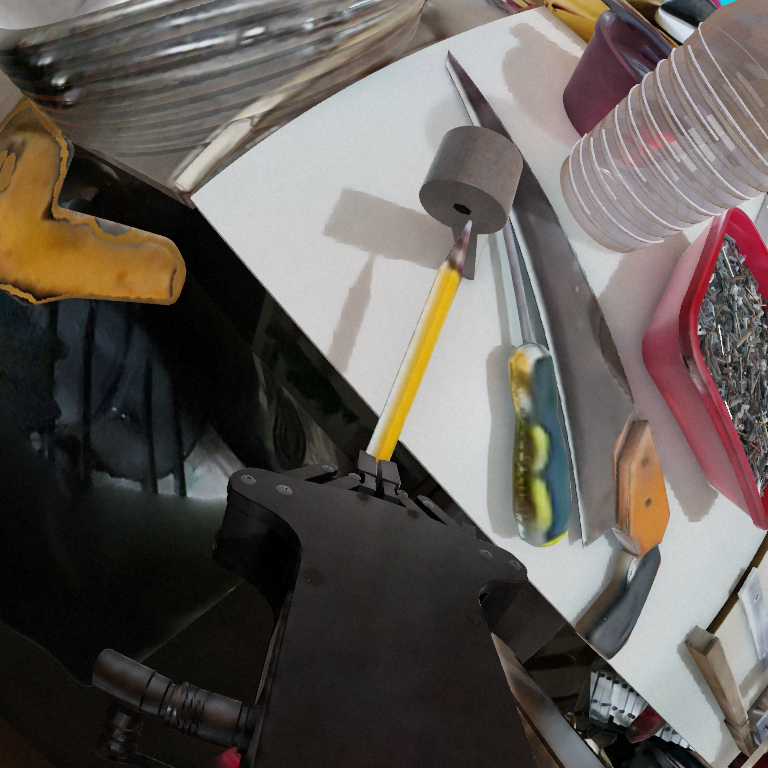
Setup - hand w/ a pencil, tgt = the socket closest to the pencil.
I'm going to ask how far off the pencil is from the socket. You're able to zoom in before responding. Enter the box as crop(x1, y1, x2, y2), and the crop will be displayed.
crop(410, 190, 520, 300)
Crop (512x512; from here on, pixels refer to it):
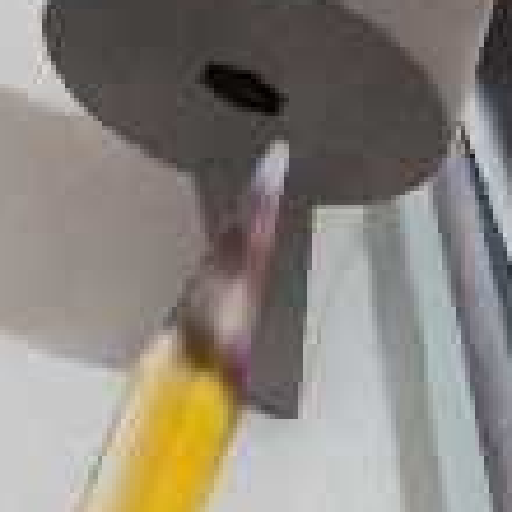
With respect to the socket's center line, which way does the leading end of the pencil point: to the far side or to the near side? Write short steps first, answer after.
If it were straight, the pencil would be seen about 59° from end-on
It's seen about 65° from end-on
Its back end leans 65 - 59 = 6° to the far side, so its leading end points to the near side
=> near side
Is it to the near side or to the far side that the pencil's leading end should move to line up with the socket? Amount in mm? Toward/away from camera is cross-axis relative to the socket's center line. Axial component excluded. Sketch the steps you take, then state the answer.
Leading end at [281, 143], socket at [243, 89]
Gap along the axis ≈ 0.8 mm
Pushed straight in, it lands at [283, 136]
Its miss has a component of 30.6 px to the far side
Scale that way ≈ 5.47 px/mm
Offset = 30.6 / 5.47 = 5.6 mm
=> near side, 5.6 mm
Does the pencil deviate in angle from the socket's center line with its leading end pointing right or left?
right
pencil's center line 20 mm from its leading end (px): [211, 326]
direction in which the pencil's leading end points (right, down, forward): [0.37, -0.93, -0.03]
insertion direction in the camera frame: [0.35, -0.93, 0.08]
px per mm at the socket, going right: 11.0
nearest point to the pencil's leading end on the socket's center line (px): [241, 96]
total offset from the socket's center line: 7.5 mm
